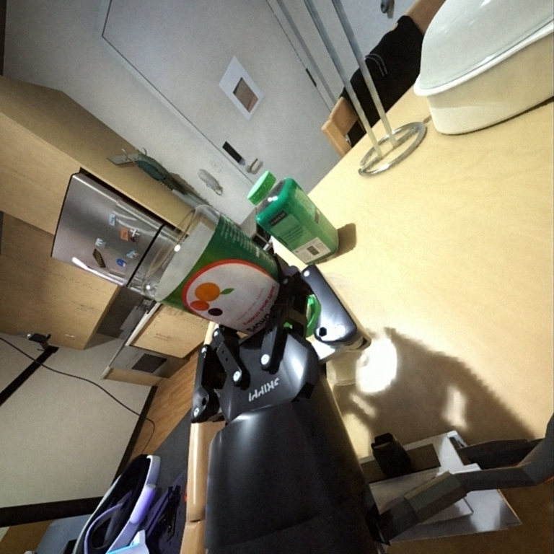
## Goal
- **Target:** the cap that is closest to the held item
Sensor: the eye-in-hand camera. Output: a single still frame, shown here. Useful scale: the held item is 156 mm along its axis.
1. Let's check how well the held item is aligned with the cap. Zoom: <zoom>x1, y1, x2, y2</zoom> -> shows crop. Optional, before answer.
<zoom>150, 190, 350, 390</zoom>
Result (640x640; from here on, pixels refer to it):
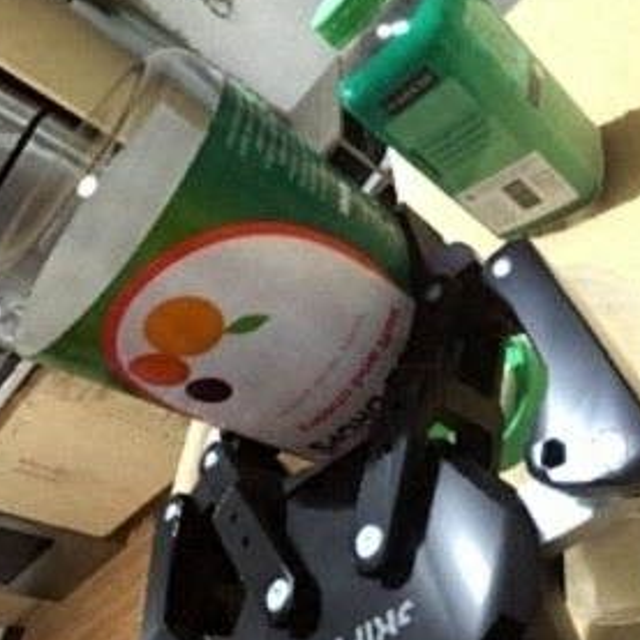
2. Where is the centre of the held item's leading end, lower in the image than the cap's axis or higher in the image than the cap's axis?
lower
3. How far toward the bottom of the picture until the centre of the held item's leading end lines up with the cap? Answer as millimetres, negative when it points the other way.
-6.1
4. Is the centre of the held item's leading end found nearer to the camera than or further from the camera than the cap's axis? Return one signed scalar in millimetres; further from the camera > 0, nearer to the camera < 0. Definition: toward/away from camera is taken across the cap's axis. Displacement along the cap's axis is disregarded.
-3.8
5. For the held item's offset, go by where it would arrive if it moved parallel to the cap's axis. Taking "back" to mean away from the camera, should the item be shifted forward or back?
back
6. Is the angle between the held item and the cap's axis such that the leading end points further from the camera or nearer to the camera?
further
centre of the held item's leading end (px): [460, 403]
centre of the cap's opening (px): [471, 392]
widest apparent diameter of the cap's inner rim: 136 px
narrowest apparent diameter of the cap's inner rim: 92 px
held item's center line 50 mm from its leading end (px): [377, 354]
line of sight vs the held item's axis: 41°
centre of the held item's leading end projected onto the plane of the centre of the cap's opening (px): [470, 408]
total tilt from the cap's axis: 8°
